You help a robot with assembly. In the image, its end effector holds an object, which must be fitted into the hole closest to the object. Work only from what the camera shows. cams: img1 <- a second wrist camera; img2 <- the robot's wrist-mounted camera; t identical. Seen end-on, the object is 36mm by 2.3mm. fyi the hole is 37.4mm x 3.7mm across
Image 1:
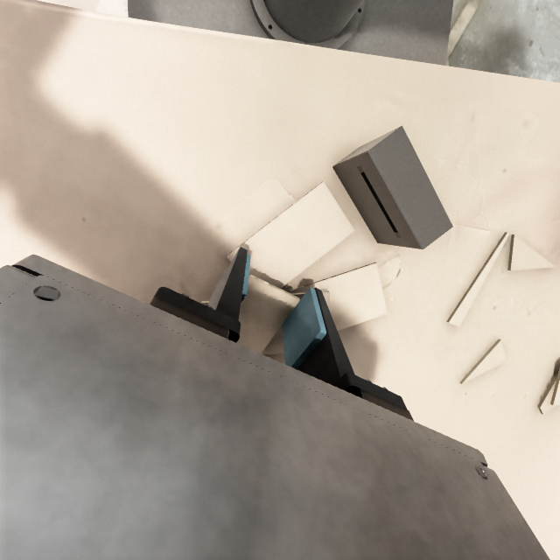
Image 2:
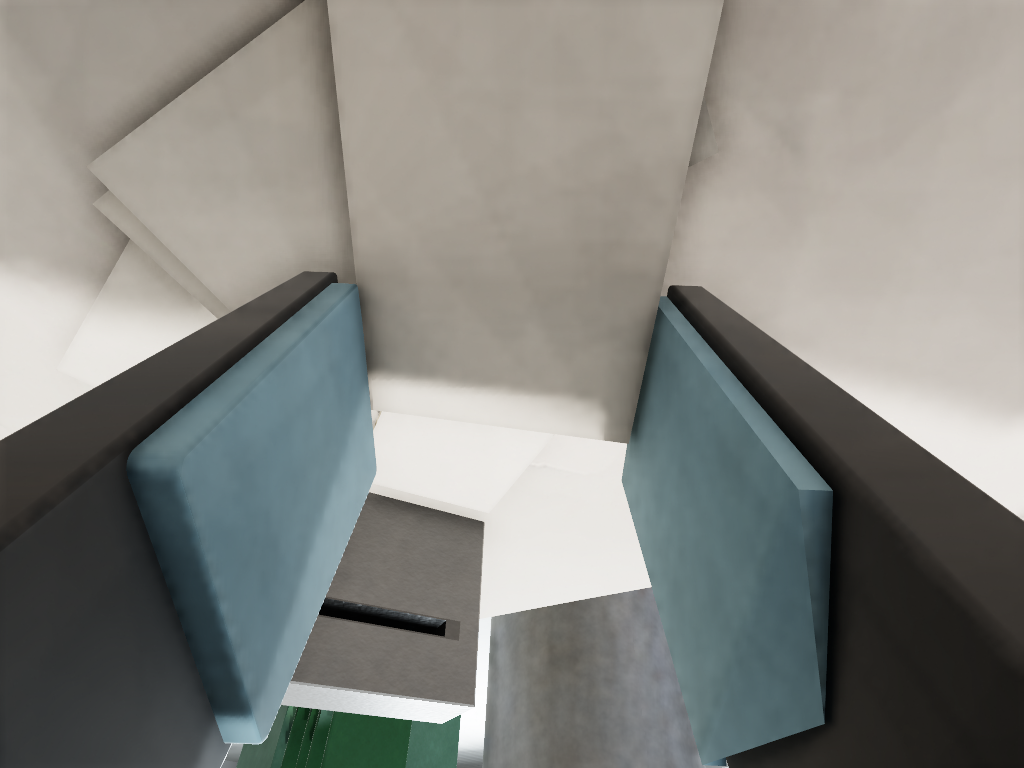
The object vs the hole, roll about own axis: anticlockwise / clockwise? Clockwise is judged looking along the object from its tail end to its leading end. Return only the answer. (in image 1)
Clockwise
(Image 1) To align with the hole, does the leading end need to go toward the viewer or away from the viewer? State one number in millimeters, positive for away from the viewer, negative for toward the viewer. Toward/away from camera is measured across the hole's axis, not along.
-3.9
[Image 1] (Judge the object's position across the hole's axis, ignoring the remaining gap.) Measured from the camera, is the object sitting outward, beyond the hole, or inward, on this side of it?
Outward
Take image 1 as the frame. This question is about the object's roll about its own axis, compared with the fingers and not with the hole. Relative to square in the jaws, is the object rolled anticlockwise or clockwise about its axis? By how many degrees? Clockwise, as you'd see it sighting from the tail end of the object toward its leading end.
Clockwise, 7°
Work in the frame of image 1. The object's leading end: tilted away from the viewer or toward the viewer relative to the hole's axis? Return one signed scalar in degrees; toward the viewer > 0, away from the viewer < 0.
22
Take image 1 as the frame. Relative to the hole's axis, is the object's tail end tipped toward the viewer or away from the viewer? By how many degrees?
Away, 22°
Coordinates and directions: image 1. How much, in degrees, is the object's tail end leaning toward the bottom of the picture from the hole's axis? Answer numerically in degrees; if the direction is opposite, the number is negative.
18
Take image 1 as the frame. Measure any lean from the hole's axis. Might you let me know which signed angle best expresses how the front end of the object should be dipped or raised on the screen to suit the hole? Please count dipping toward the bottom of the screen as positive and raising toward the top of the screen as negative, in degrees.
+18°
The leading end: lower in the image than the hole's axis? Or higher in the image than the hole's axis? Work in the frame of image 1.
Lower
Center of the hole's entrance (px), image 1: (379, 203)
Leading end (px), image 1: (272, 285)
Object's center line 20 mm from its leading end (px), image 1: (253, 314)
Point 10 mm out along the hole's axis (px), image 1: (364, 214)
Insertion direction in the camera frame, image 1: [0.80, -0.60, 0.06]
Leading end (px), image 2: (497, 421)
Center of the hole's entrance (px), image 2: (368, 614)
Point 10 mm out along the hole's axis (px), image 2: (380, 599)
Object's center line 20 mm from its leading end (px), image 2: (504, 283)
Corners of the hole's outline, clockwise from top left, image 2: (284, 590), (446, 620), (444, 636), (279, 607)
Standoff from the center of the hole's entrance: 71.3 mm
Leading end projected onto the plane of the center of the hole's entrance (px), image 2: (361, 597)
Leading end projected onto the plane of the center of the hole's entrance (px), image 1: (378, 207)
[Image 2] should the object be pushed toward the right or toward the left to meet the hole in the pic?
toward the right
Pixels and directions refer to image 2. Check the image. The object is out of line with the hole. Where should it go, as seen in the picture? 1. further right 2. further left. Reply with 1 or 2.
1
